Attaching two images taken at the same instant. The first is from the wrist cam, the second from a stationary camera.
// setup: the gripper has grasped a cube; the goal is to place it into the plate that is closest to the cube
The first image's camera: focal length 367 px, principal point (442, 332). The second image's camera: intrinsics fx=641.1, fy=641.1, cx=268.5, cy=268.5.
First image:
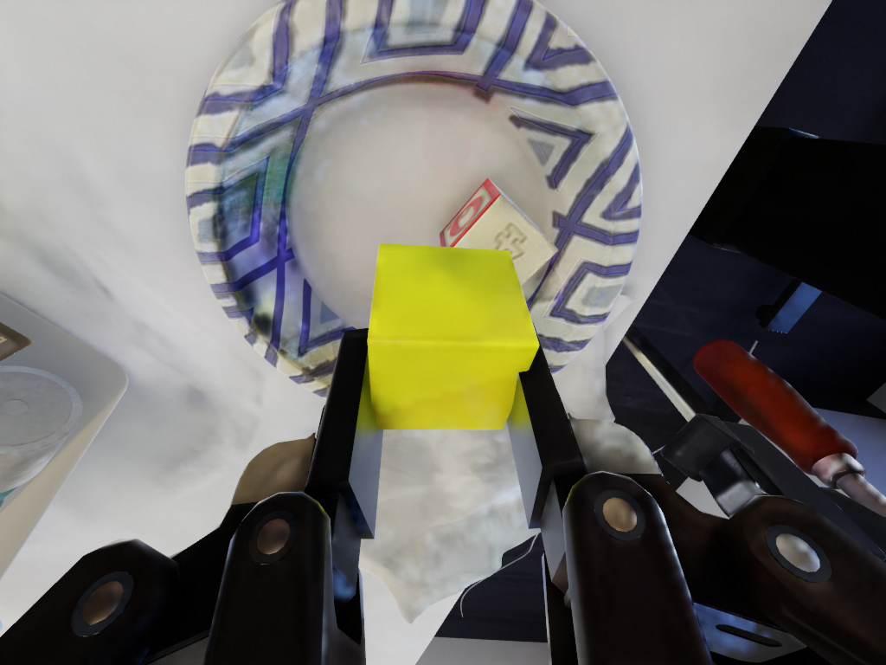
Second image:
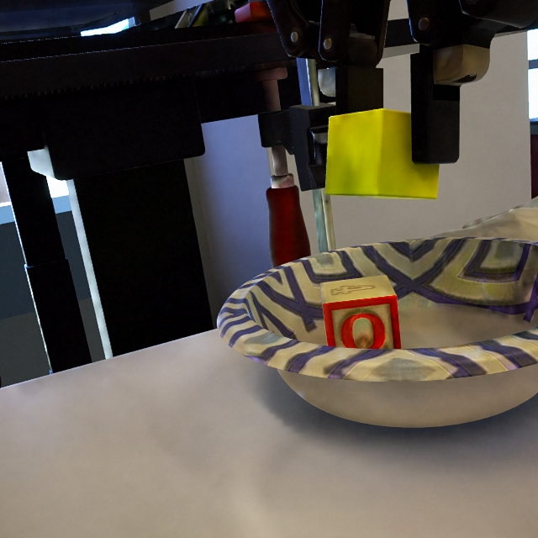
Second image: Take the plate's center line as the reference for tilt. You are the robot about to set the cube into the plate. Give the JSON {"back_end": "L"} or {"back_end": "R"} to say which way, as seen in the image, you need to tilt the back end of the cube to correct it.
{"back_end": "L"}
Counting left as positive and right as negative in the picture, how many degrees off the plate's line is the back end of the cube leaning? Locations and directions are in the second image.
-8°
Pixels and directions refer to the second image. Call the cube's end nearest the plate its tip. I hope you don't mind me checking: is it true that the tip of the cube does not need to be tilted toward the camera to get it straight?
Yes
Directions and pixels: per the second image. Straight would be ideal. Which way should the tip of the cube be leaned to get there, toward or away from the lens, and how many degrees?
Away from the lens, 11°
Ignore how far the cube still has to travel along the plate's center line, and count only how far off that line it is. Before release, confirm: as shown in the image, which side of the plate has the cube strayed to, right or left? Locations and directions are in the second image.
Left
